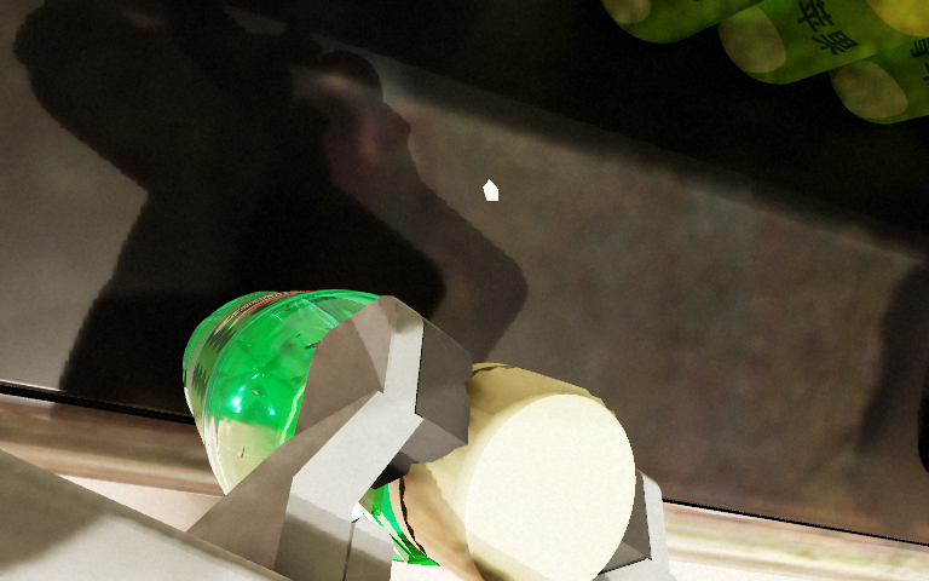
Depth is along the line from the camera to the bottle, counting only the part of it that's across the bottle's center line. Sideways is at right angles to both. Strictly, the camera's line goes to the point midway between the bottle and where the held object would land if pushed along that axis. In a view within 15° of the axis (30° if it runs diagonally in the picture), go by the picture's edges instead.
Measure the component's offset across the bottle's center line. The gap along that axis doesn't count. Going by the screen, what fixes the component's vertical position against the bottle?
Bring it lower

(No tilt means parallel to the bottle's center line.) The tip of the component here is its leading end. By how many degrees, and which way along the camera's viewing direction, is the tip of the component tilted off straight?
13° toward the camera

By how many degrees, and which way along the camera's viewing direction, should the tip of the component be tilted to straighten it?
13° away from the camera

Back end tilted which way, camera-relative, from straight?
Away from the camera.
